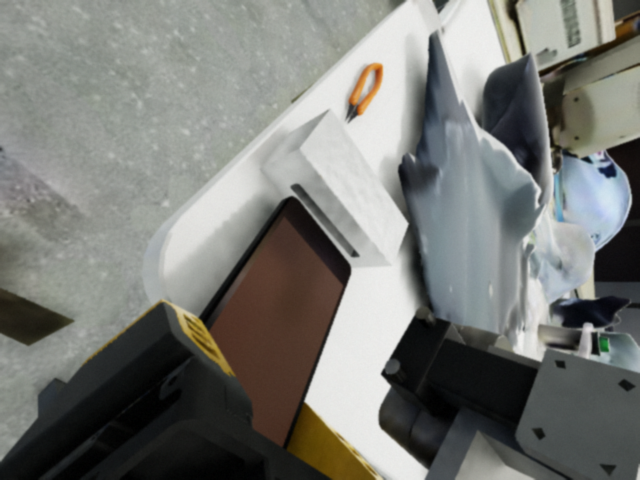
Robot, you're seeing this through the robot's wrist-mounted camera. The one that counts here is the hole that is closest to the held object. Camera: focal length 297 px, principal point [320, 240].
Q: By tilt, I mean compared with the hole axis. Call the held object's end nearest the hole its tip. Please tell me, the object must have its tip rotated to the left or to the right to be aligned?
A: To the right.

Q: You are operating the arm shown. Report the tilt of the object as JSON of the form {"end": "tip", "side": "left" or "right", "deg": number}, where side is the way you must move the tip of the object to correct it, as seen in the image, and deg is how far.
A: {"end": "tip", "side": "right", "deg": 2}

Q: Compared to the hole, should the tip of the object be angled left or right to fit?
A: Right.

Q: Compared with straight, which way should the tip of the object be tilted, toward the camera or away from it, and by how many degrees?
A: Toward the camera, 9°
